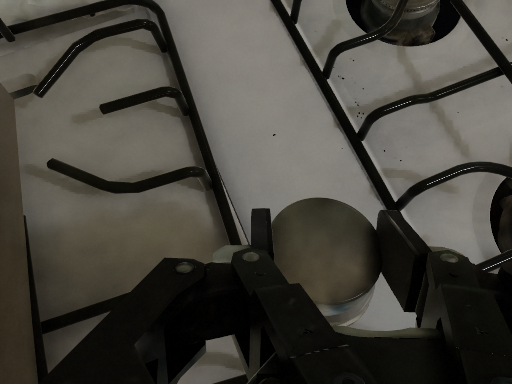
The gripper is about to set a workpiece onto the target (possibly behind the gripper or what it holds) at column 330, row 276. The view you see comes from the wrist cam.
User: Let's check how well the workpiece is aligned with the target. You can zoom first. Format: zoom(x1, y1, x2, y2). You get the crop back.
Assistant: zoom(240, 130, 460, 350)
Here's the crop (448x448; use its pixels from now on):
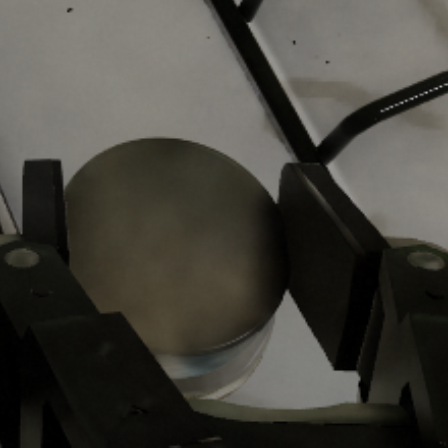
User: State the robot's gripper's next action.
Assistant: Swing the workpiece's back end 4° to the left and 12° toward the bottom of the picture, pivoting on its leading end. Shift the workpiece 6.1 mm to the right and 4.0 mm toward the bottom of the picture. Then guide it straight on.
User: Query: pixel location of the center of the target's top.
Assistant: (184,297)
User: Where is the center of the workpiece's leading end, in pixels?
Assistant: (160,267)
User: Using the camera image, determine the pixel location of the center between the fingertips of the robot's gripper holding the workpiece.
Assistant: (165,203)
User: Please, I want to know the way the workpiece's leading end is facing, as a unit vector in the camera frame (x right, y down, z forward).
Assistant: [-0.05, 0.54, 0.84]
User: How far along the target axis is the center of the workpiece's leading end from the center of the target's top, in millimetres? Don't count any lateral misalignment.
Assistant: Can't tell exactly when looking along the axis: roughly 1 to 21 mm. A look from the side would help.
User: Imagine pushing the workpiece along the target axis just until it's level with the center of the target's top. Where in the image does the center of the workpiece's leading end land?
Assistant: (153,278)
